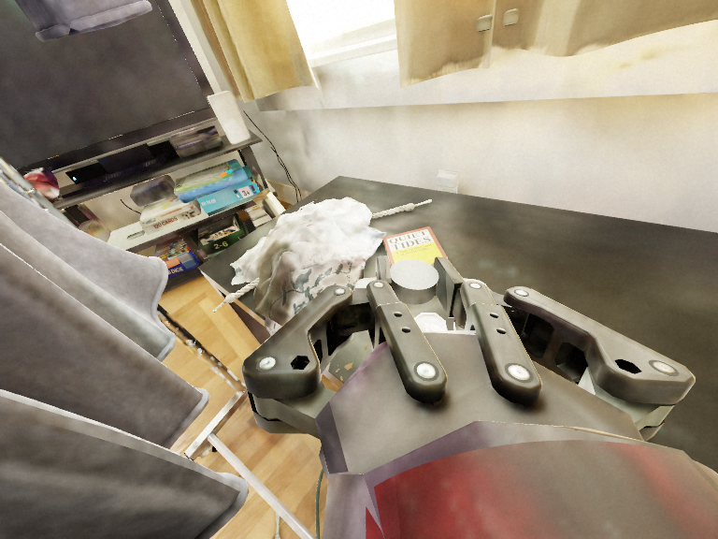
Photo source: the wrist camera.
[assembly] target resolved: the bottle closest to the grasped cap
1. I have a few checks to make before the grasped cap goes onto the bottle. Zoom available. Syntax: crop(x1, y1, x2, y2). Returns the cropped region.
crop(360, 240, 480, 360)
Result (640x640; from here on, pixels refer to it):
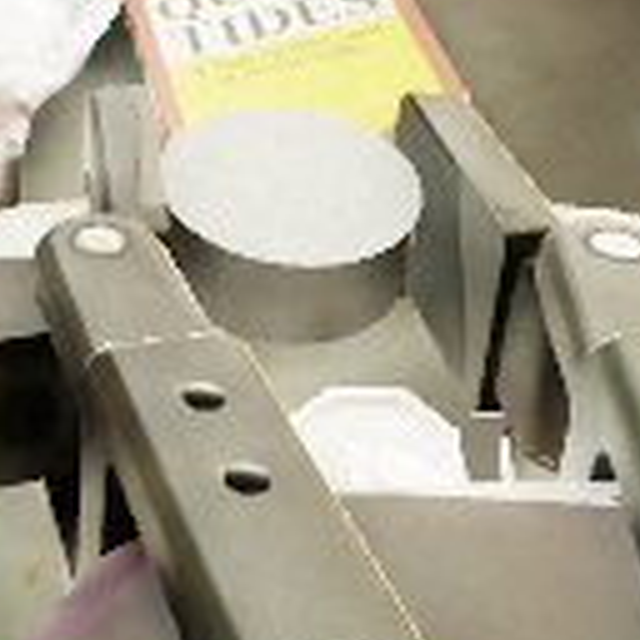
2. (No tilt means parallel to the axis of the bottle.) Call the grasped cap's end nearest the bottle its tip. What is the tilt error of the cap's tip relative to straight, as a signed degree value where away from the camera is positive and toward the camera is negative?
-6.0°
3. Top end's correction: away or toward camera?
toward
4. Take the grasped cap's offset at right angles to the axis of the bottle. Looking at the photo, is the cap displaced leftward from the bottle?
Yes
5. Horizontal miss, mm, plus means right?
-9.8 mm
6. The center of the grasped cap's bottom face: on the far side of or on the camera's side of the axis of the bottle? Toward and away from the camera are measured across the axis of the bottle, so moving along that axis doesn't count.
far side
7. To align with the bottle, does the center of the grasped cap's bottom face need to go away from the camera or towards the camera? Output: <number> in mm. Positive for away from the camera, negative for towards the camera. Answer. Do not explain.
-6.0
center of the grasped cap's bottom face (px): (275, 257)
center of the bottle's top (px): (367, 458)
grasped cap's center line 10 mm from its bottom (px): (285, 192)
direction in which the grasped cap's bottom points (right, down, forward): [0.01, 0.79, 0.61]
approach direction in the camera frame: [0.19, 0.73, 0.66]
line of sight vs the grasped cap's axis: 49.4 degrees
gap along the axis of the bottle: 32.6 mm
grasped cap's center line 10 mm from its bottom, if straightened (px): (270, 198)
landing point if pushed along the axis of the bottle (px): (289, 421)
